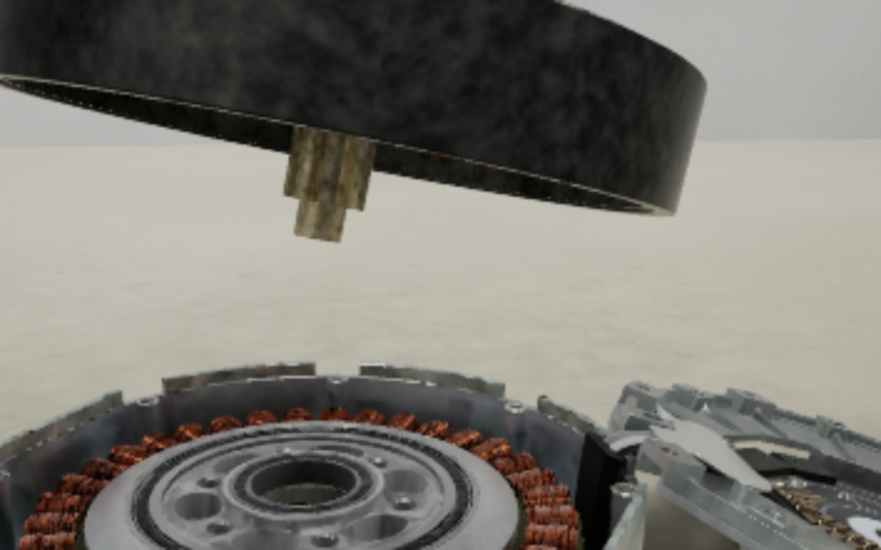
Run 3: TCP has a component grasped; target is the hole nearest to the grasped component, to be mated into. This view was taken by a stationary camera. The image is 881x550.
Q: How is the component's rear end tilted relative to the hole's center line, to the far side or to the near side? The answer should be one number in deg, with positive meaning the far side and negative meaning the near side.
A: 8
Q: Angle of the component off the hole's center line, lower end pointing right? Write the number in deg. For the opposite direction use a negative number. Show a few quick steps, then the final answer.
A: Lower end at [317, 238]
20 mm back along its center line: [345, 79]
If it were straight, that would be at [312, 75]
The difference has a component of 33.8 px right
At about 8.11 px/mm, that's 33.8 / 8.11 = 4.2 mm
Its rear end leans asin(4.2 / 20) = 12° that way, so its lower end points left
So: -12
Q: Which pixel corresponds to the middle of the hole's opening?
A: [303, 481]
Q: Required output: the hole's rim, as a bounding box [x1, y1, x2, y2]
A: [250, 460, 356, 504]
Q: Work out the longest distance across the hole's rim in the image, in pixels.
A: 106 px
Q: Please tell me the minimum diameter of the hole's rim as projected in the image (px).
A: 44 px
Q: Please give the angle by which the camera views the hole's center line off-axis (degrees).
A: 65 degrees
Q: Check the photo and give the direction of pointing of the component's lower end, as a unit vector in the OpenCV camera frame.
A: [-0.19, 0.96, 0.19]
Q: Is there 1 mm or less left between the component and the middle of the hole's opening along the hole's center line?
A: No
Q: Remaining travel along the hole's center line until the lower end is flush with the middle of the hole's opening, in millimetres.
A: 35.0 mm
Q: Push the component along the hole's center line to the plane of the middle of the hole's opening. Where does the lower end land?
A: [324, 486]
